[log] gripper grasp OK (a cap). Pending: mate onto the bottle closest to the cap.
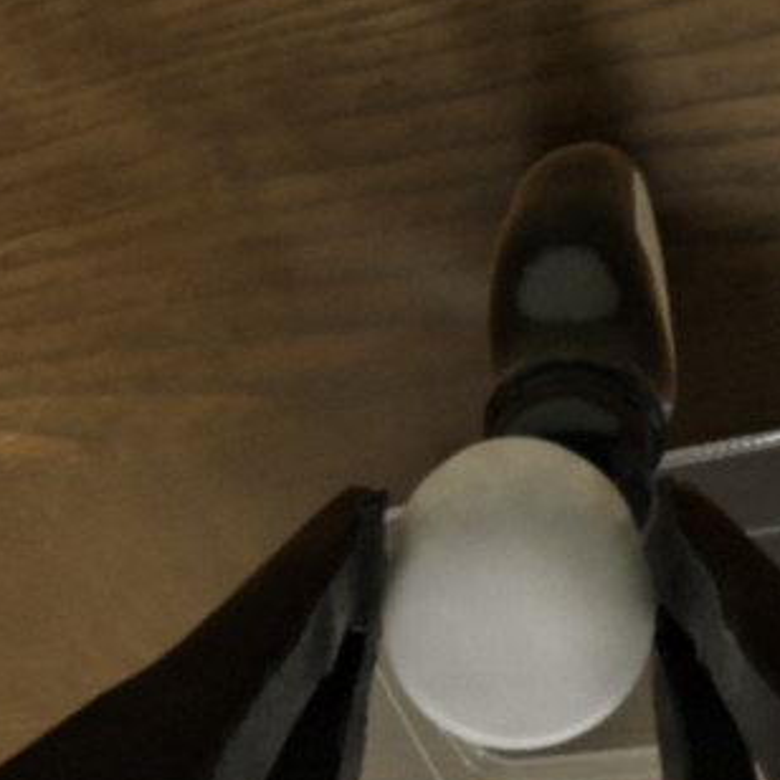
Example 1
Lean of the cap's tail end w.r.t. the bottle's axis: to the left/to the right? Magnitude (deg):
6 degrees right
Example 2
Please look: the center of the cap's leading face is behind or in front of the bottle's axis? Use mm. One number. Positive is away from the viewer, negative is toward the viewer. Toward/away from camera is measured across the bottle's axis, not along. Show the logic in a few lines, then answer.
Leading end at [515, 545], bottle at [566, 497]
Gap along the axis ≈ 10.1 mm
Pushed straight on, it lands at [525, 494]
Its miss has a component of 3.6 px away from the viewer
Scale that way ≈ 5.54 px/mm
Offset = 3.6 / 5.54 = 0.6 mm
Final answer: 0.6
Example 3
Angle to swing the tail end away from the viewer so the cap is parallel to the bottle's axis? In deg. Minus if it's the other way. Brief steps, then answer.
If it were straight, the cap would be seen about 44° from end-on
It's seen about 20° from end-on
Its tail end leans 44 - 20 = 24° toward the viewer, so its leading end points away from the viewer
Final answer: 24
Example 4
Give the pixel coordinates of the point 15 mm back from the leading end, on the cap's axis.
[518, 594]
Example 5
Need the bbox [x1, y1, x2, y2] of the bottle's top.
[482, 427, 653, 561]
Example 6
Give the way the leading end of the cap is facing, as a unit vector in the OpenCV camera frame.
[-0.03, -0.04, 1.00]
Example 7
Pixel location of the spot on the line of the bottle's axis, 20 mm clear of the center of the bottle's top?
[554, 609]
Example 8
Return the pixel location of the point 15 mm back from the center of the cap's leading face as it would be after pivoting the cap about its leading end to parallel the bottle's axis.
[498, 639]
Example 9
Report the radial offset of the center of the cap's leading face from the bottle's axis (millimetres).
5.9
